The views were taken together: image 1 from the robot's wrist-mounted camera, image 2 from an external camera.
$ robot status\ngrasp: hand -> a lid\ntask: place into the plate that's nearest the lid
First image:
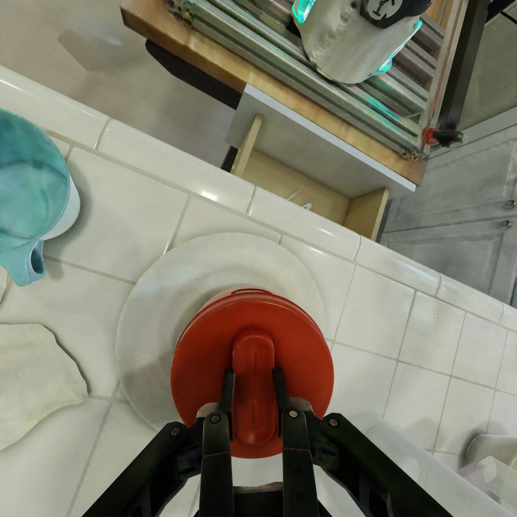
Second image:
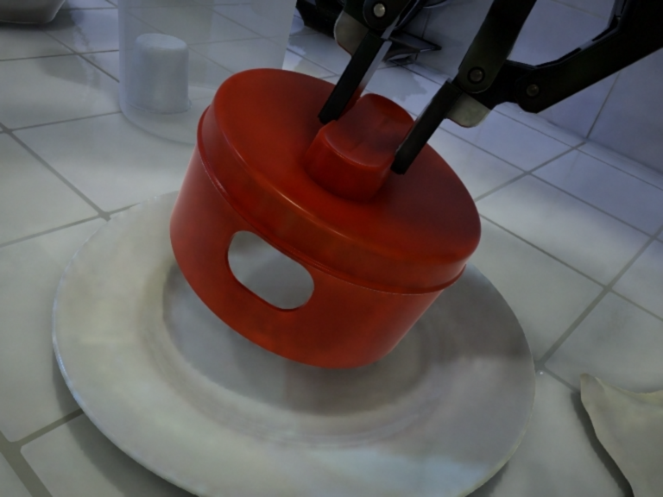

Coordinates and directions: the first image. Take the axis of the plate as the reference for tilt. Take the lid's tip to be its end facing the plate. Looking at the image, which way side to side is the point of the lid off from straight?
Right
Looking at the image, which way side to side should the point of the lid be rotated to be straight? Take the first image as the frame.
Left
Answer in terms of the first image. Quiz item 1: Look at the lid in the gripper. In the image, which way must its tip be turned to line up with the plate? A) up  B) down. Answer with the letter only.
B
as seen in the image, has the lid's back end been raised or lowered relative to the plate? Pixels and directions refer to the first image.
it's been lowered.
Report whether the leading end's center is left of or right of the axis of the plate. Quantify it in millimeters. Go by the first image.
9.8 mm right
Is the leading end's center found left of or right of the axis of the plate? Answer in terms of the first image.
right
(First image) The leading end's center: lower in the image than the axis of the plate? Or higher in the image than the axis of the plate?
lower
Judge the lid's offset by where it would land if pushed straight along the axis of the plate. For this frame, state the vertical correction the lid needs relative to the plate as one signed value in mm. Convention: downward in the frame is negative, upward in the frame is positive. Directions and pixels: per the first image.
+6.8 mm
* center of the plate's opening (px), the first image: (236, 336)
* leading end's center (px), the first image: (249, 346)
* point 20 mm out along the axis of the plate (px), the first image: (241, 342)
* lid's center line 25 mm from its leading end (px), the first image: (250, 358)
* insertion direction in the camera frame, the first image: [-0.31, 0.00, 0.95]
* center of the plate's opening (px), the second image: (303, 300)
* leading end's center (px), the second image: (296, 260)
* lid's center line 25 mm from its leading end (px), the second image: (320, 220)
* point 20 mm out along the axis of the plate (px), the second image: (312, 266)
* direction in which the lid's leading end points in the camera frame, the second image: [-0.45, 0.71, 0.55]
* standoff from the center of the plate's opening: 14.5 mm
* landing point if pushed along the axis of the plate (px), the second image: (291, 284)
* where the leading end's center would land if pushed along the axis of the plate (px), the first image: (246, 342)
